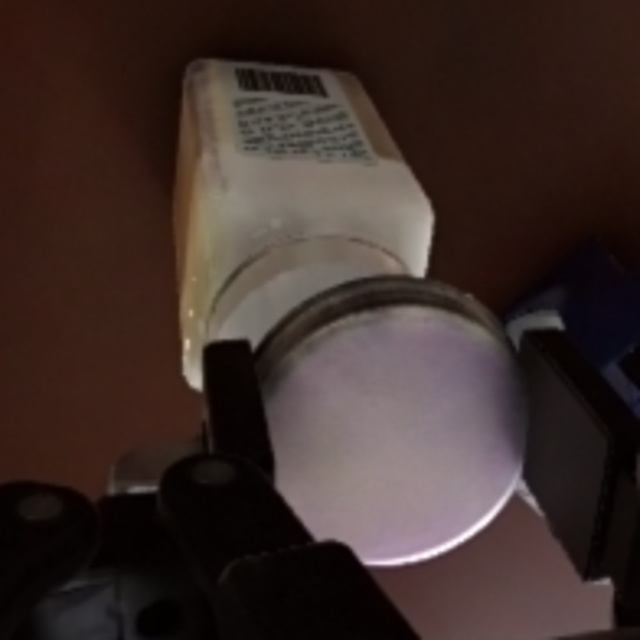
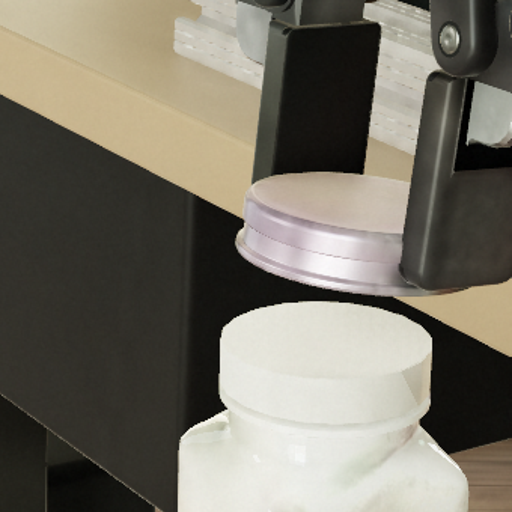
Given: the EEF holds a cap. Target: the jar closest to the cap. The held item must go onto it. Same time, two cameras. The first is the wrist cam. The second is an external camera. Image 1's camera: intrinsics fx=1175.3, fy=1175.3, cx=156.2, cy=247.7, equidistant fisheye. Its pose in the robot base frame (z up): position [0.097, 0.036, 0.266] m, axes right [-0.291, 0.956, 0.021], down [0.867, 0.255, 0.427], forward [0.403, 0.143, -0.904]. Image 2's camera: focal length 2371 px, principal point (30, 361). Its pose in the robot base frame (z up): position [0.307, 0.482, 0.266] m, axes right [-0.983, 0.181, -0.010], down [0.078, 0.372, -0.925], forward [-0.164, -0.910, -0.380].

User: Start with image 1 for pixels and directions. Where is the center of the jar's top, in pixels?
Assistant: (327, 368)
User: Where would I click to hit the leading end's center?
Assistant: (380, 411)
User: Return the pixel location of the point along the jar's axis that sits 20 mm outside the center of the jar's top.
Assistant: (347, 438)
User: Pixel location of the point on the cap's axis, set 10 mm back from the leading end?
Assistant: (393, 443)
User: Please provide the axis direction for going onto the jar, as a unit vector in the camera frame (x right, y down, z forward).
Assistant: [-0.02, -0.43, 0.90]
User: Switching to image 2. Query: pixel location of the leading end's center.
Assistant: (358, 260)
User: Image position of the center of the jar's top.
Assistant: (326, 338)
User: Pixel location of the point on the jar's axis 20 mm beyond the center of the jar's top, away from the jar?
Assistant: (330, 235)
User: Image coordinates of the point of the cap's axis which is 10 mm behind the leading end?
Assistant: (365, 206)
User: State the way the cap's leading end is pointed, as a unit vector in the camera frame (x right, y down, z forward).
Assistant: [-0.08, 0.94, 0.32]
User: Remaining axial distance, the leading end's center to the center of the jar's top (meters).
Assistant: 0.017 m
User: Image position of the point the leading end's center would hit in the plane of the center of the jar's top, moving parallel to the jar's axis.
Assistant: (354, 346)
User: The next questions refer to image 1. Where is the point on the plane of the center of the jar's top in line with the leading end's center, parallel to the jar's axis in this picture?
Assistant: (362, 355)
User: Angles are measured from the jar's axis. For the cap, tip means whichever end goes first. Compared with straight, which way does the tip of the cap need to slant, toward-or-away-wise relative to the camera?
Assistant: Toward the camera
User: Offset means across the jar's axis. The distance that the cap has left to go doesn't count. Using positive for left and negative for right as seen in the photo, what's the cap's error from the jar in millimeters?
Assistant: -6 mm
